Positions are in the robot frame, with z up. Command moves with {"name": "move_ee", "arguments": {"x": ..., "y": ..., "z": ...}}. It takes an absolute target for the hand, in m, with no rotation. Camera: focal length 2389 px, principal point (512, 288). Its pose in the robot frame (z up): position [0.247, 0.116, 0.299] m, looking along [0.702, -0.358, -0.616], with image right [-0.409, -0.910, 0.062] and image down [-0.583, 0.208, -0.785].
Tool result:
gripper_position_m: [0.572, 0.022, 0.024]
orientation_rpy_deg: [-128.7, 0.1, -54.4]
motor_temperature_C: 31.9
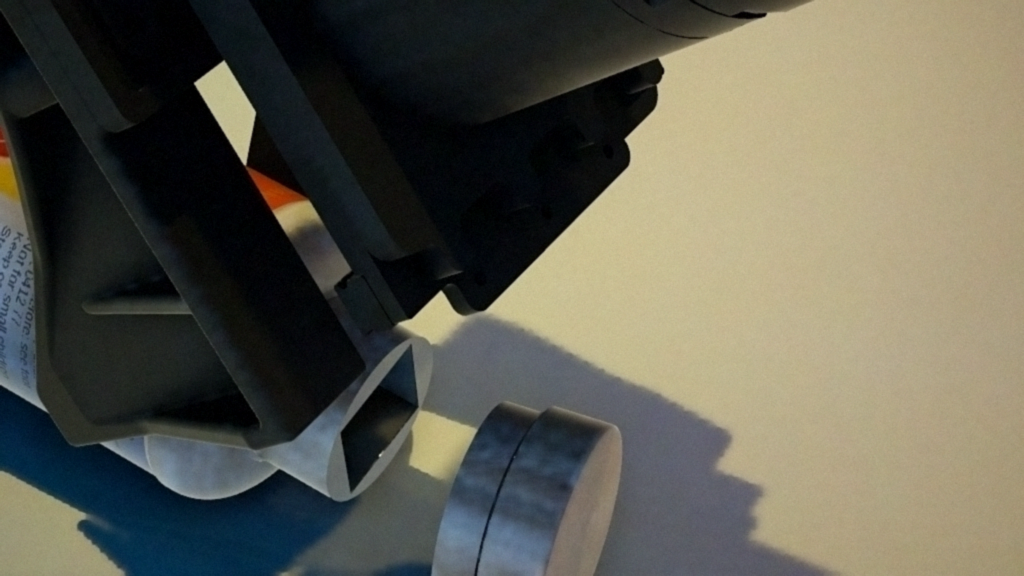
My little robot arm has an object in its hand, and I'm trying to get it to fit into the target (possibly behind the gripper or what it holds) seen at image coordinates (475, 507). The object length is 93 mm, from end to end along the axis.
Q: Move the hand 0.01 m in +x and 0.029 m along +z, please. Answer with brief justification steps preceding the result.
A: Now at [0.572, 0.022, 0.024]
Move by [0.010, 0.000, 0.029]
x: 0.572 + 0.010 = 0.582
y: 0.022 + 0.000 = 0.022
z: 0.024 + 0.029 = 0.053
So: {"name": "move_ee", "arguments": {"x": 0.582, "y": 0.022, "z": 0.053}}

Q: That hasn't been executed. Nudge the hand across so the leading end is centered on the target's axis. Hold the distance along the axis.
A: {"name": "move_ee", "arguments": {"x": 0.561, "y": 0.033, "z": 0.027}}
